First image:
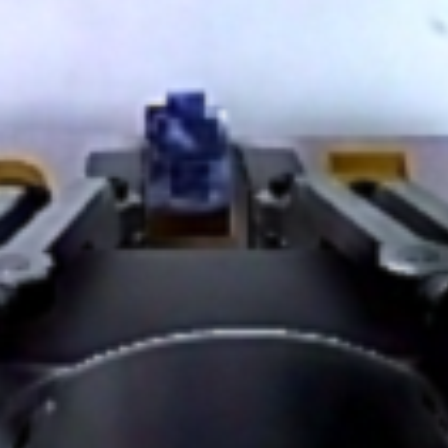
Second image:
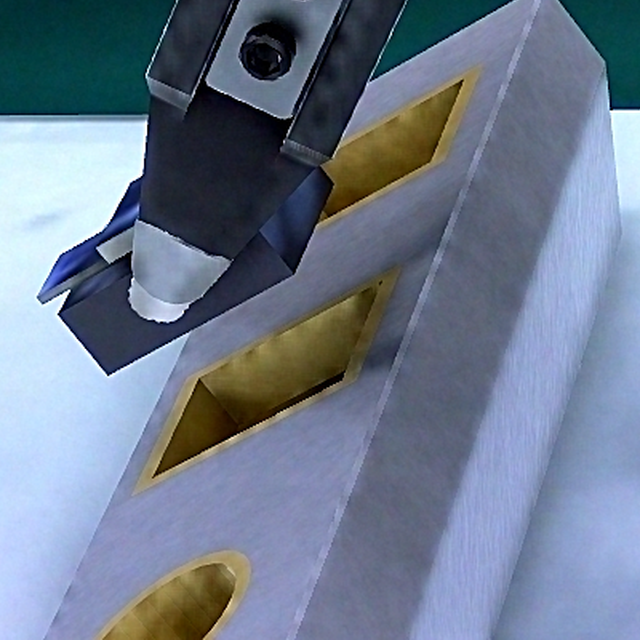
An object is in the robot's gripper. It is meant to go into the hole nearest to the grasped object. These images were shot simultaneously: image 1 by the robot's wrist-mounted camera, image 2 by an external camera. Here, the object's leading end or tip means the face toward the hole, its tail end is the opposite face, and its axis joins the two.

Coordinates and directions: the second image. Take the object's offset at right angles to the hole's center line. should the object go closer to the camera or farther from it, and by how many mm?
farther from the camera, 4.3 mm
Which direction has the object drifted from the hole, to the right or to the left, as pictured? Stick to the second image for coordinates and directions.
It has drifted to the right.
